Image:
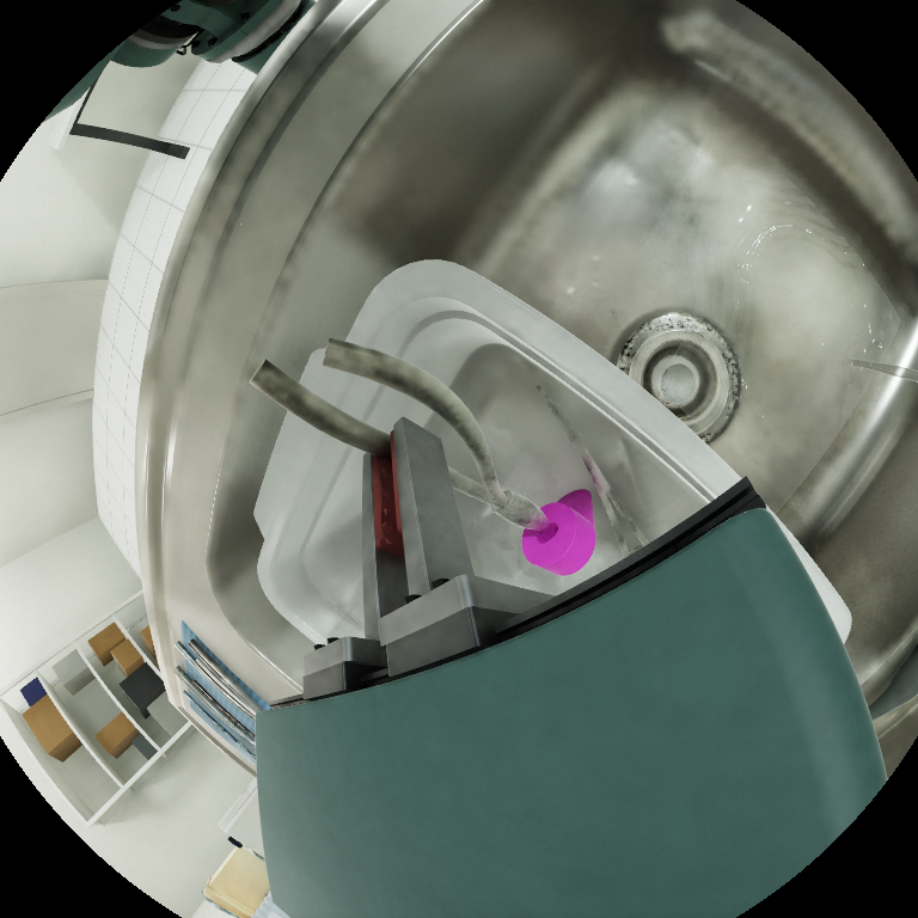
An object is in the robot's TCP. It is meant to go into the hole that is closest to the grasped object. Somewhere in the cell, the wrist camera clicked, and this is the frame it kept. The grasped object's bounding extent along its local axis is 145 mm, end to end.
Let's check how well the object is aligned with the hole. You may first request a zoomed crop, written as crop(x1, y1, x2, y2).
crop(460, 460, 580, 580)
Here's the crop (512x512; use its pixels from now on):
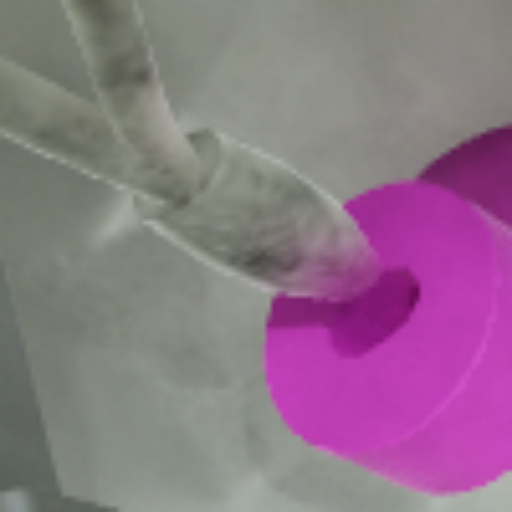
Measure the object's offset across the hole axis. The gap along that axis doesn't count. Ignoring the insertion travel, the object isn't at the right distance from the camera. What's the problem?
It's too close to the camera.
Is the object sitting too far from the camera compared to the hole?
No
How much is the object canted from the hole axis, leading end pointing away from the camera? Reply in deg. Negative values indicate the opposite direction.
6.4
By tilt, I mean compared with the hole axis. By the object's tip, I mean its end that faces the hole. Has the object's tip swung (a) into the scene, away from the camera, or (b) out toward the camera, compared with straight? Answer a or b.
a
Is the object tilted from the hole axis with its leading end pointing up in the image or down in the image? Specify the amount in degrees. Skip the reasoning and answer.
0.8° up
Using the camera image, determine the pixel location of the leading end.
(357, 277)
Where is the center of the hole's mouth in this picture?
(373, 312)
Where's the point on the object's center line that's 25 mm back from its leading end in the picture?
(231, 206)
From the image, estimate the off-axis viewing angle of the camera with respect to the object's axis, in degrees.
37.7
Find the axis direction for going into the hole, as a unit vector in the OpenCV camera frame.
[0.74, 0.46, 0.49]
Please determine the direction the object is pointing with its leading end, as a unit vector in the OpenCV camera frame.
[0.69, 0.42, 0.58]
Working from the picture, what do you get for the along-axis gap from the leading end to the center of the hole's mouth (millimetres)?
9.8
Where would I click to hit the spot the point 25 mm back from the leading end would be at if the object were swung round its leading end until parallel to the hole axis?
(218, 195)
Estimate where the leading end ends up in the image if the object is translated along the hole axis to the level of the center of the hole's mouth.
(405, 305)
